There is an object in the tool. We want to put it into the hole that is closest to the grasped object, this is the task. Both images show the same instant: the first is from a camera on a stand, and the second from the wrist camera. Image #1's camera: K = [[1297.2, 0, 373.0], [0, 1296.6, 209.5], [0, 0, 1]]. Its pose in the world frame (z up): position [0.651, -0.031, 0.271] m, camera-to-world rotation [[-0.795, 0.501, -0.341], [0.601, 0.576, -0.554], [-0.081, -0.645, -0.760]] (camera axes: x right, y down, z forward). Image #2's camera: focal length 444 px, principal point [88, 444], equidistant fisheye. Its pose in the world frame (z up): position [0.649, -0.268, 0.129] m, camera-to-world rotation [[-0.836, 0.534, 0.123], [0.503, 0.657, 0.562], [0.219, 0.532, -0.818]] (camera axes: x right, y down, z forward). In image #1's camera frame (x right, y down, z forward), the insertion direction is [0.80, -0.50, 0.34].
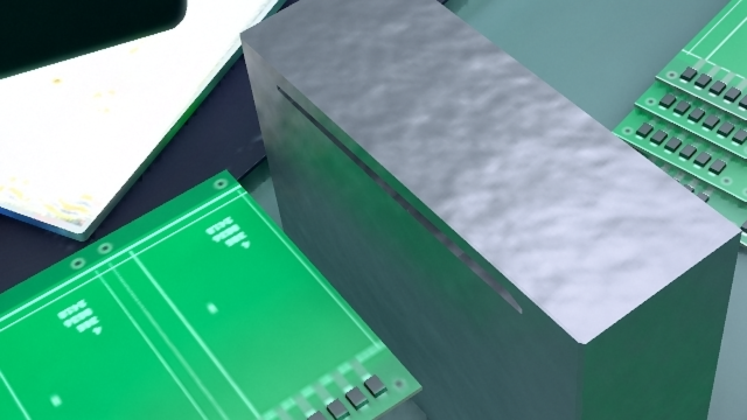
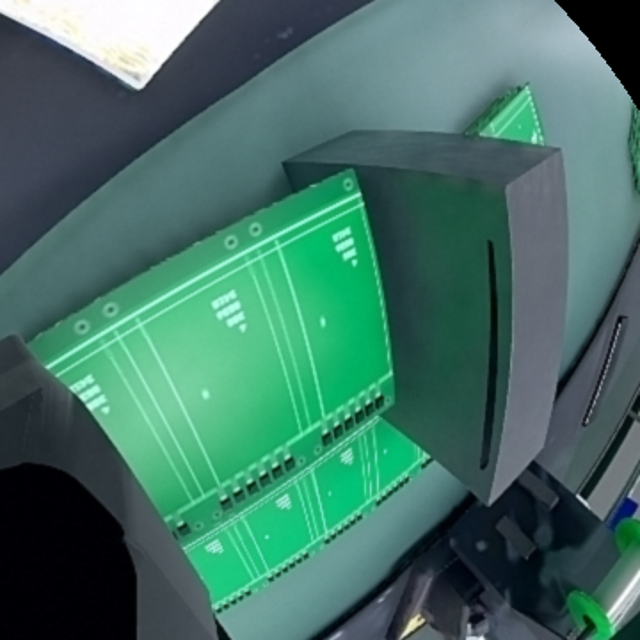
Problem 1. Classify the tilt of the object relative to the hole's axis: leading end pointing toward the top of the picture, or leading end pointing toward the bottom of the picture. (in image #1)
down

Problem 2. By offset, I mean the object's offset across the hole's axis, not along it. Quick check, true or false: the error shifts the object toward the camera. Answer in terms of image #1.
False

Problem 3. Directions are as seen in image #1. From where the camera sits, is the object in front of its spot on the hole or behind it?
behind

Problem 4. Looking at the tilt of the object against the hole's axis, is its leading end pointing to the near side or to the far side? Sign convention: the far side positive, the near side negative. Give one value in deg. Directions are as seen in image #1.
-1
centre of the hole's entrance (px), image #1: [388, 190]
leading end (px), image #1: [316, 270]
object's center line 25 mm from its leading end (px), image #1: [222, 326]
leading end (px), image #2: [382, 300]
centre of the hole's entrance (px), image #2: [491, 376]
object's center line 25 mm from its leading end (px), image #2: [323, 338]
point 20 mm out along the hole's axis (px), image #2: [451, 413]
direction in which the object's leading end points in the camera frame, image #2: [0.85, -0.51, -0.10]
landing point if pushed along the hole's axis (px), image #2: [405, 285]
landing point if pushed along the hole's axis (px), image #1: [355, 245]
